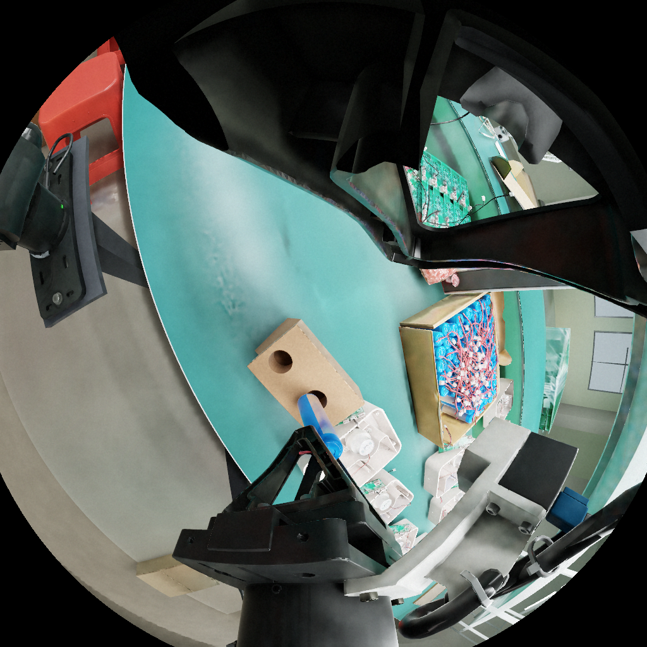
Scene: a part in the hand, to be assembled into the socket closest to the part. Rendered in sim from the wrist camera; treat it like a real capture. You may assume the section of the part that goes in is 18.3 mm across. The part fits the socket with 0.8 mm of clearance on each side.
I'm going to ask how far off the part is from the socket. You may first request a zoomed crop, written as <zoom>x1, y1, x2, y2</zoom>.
<zoom>250, 360, 350, 460</zoom>
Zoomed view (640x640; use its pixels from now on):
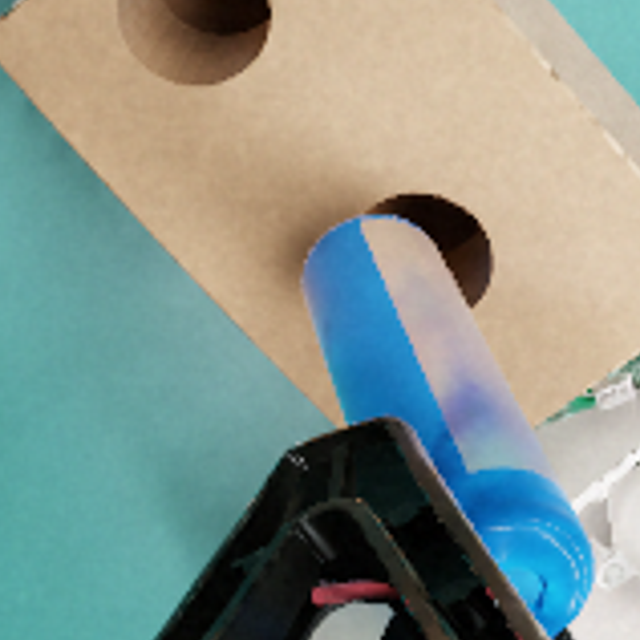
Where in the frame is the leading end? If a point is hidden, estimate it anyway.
(370, 273)
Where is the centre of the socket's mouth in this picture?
(417, 262)
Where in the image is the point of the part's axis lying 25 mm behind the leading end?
(413, 375)
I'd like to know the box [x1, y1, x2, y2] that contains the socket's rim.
[341, 193, 493, 328]
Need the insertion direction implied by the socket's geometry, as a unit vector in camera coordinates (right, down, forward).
[0.00, -0.11, 0.99]
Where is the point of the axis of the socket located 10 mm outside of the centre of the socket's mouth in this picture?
(415, 294)
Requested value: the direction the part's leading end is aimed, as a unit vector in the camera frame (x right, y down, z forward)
[-0.25, -0.18, 0.95]
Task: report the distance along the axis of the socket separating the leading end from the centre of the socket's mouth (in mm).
4.9
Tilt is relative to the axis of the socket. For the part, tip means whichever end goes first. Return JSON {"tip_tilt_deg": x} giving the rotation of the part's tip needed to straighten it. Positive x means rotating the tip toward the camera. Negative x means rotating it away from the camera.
{"tip_tilt_deg": -3}
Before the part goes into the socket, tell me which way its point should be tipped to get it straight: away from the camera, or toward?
Away
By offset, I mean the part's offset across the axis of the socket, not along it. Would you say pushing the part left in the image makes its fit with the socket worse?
Yes
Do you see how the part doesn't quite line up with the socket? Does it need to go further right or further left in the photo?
It needs to go further right.
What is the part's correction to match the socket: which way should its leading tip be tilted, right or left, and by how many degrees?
Right, 15 degrees
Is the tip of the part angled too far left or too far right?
Too far left
